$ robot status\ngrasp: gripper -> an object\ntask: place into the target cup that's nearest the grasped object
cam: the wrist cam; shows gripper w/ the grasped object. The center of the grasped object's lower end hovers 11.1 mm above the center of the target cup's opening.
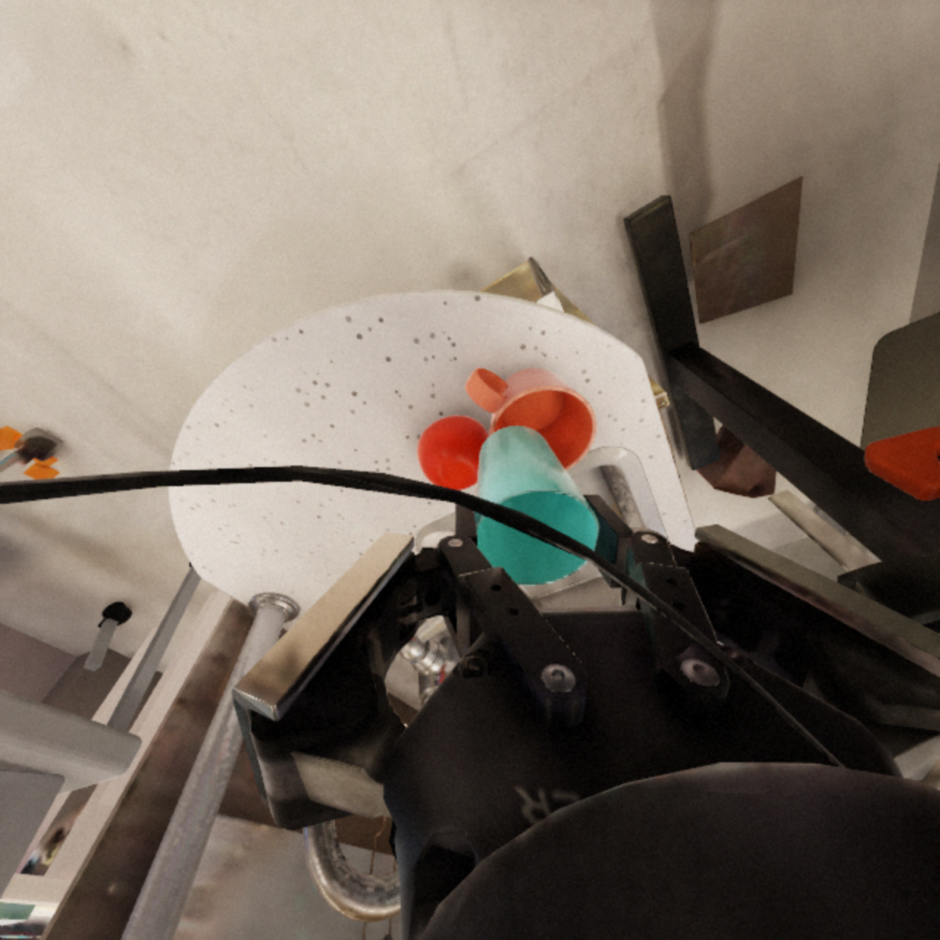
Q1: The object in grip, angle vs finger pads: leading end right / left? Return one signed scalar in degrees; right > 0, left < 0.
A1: 1
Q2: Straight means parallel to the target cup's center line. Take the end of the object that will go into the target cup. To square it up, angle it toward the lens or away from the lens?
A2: Toward the lens
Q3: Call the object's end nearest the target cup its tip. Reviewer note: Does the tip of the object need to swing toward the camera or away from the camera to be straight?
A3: The tip needs to swing 5° toward the camera.
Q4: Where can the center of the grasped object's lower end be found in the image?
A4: (514, 456)
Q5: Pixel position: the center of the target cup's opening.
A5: (542, 436)
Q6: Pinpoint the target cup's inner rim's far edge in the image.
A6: (552, 473)
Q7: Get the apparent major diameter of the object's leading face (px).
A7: 71 px
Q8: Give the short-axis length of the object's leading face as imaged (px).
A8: 60 px
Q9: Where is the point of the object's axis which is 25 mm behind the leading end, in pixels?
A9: (520, 483)
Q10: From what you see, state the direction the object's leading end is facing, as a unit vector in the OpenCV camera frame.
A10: [-0.02, -0.53, 0.85]
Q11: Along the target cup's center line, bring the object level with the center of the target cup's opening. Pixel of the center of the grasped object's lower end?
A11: (511, 445)
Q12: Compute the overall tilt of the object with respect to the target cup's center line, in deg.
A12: 5°
